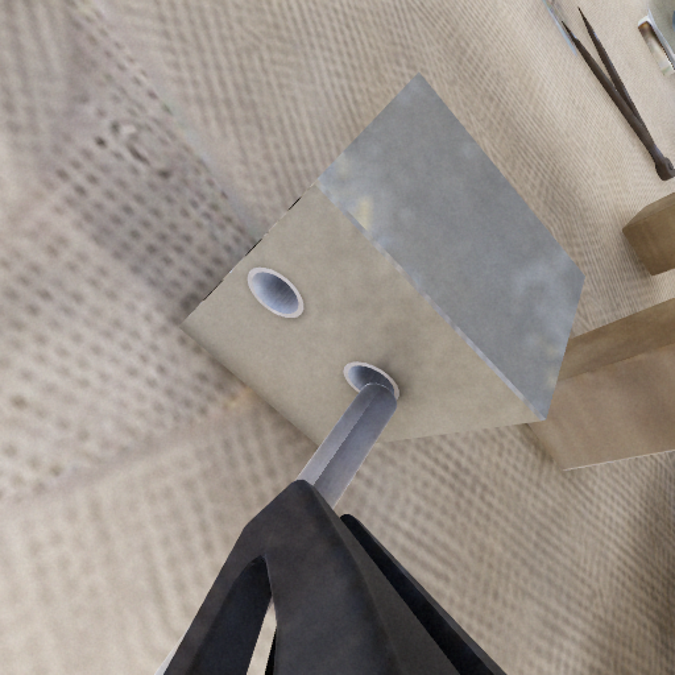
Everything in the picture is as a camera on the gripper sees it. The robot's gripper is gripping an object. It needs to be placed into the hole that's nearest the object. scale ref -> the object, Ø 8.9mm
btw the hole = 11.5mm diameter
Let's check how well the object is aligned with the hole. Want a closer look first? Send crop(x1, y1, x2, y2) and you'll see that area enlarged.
crop(270, 330, 490, 550)
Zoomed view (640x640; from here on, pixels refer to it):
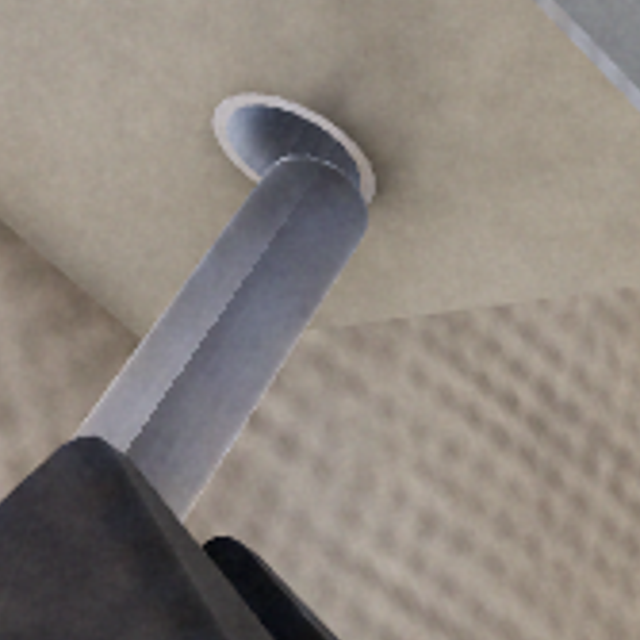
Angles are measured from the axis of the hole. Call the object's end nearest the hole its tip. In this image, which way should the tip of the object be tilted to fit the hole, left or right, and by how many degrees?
Left, 4.9 degrees
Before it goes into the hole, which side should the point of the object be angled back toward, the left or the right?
It should be angled back toward the left.
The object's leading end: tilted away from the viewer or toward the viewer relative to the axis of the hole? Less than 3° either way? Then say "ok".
Away
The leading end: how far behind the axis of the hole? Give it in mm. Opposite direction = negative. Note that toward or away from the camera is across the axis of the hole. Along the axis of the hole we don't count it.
0.3
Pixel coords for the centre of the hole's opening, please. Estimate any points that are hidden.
[292, 155]
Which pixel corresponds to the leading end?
[325, 188]
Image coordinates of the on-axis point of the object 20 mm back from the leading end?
[191, 385]
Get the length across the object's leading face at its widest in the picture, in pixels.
114 px
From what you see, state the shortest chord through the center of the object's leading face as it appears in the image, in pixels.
64 px
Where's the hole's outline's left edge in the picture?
[227, 118]
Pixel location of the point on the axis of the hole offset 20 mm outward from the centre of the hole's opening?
[171, 369]
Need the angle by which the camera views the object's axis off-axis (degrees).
55.5°
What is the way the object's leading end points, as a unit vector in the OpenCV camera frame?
[0.52, -0.61, 0.60]
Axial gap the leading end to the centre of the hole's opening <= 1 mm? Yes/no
Yes
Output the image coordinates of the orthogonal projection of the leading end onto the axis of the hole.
[287, 164]
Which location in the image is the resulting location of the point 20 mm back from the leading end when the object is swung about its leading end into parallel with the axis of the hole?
[207, 407]
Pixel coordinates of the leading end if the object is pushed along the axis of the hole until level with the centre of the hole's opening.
[330, 178]
